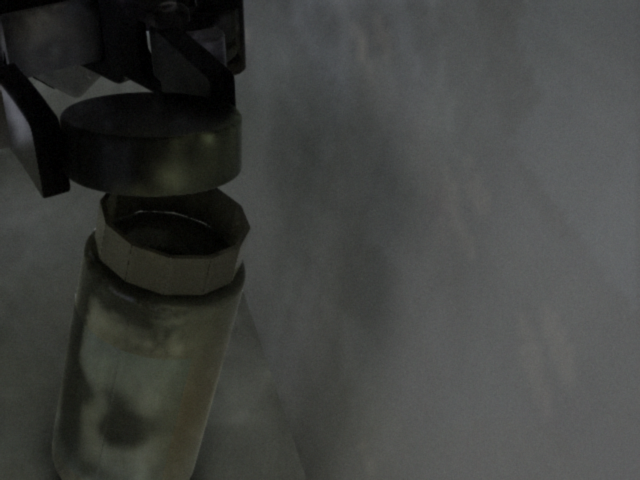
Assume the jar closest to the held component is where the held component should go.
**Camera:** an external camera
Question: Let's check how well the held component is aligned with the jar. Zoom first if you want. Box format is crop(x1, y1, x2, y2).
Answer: crop(0, 30, 370, 400)
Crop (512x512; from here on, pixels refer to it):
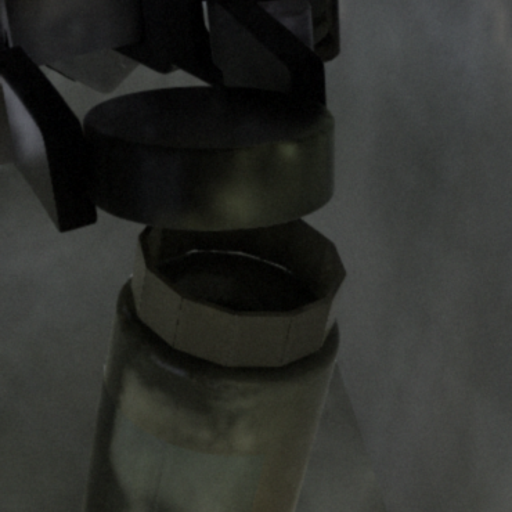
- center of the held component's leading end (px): (212, 191)
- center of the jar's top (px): (244, 254)
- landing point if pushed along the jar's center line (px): (203, 238)
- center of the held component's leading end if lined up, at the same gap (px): (253, 208)
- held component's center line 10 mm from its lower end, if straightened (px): (221, 144)

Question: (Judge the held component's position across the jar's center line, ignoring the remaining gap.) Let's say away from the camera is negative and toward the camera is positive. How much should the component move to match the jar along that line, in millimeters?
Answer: +3 mm

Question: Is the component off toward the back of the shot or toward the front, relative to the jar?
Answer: Toward the back

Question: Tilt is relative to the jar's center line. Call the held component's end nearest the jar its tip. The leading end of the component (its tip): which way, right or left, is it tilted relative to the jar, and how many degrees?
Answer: Right, 11°

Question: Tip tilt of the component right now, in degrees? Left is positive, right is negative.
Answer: -11°

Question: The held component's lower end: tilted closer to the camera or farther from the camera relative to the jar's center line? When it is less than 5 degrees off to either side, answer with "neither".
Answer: closer

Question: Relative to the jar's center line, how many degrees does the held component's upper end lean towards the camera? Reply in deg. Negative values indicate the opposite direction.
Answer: -12

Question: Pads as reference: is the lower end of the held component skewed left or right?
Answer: left
